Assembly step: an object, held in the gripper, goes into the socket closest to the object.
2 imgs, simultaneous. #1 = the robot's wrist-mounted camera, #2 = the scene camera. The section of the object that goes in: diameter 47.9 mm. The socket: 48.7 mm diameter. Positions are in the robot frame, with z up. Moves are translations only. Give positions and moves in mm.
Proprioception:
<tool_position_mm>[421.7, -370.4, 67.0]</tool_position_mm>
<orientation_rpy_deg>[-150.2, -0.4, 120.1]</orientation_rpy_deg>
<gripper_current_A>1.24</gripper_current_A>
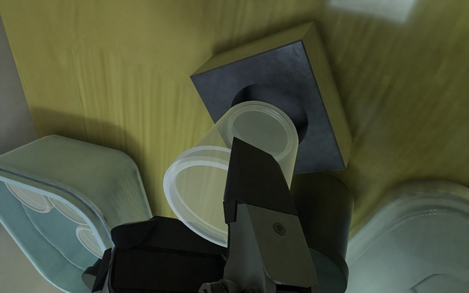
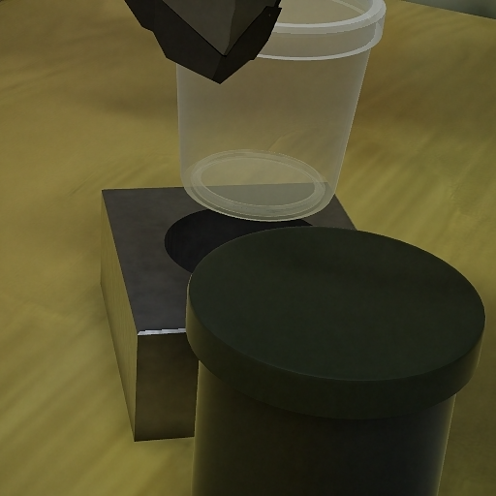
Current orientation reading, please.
[-150.2, -0.4, 120.1]
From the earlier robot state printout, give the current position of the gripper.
[421.7, -370.4, 67.0]
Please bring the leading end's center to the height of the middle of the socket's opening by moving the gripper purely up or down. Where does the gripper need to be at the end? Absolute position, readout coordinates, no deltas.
[421.7, -370.4, 49.4]
